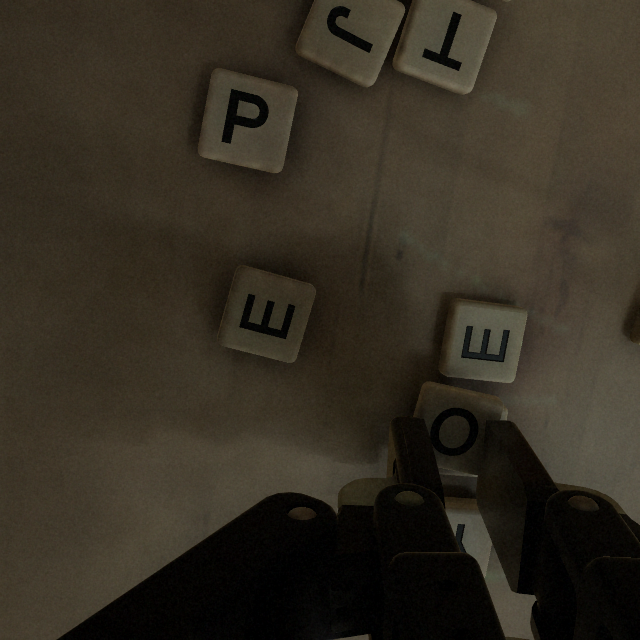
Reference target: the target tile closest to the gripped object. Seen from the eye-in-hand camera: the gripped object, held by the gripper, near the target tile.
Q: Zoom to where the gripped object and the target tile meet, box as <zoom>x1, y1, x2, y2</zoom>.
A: <zoom>320, 290, 560, 530</zoom>
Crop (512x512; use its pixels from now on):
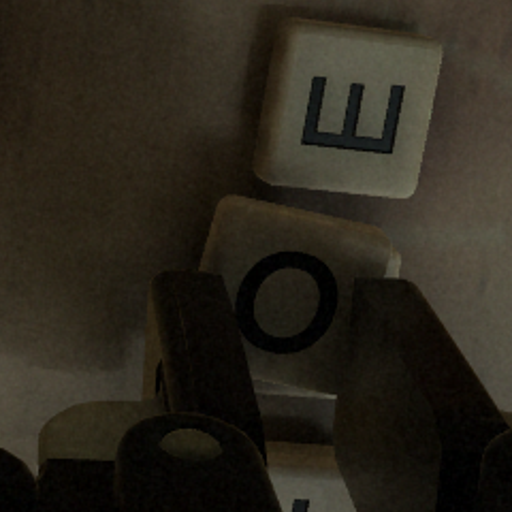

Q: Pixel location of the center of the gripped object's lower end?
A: [280, 288]

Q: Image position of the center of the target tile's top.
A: [314, 322]

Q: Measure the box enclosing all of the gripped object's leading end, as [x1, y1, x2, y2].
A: [174, 190, 387, 383]

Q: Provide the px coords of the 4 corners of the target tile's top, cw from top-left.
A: [250, 235], [406, 250], [377, 405], [222, 394]

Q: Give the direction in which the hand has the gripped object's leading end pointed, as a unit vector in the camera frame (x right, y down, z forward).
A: [-0.04, -0.25, 0.97]

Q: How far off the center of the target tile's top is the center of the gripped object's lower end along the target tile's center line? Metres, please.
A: 0.007 m

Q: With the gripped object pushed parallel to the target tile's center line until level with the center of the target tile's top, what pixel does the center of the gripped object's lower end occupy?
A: [259, 268]

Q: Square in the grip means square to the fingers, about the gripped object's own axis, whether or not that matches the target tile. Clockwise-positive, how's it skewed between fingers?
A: +11°

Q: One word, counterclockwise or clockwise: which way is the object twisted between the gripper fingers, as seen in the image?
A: clockwise

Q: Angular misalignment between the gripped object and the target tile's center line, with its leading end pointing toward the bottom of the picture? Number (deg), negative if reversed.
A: -4

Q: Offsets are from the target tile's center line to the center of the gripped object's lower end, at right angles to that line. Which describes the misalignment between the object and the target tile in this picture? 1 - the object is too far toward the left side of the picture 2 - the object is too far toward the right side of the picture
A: 1

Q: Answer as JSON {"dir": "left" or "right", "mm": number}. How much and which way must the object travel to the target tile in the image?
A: {"dir": "right", "mm": 7}

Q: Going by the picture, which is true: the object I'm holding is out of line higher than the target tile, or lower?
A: higher

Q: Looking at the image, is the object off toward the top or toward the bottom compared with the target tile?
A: It's off toward the top of the image.

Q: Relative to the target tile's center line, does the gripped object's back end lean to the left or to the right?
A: left

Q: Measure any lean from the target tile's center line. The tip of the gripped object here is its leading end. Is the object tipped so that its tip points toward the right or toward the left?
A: Its tip points toward the right.

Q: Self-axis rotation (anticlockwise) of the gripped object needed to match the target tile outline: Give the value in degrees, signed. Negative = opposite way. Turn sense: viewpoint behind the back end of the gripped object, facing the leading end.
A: 5

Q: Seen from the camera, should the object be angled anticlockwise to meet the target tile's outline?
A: Yes
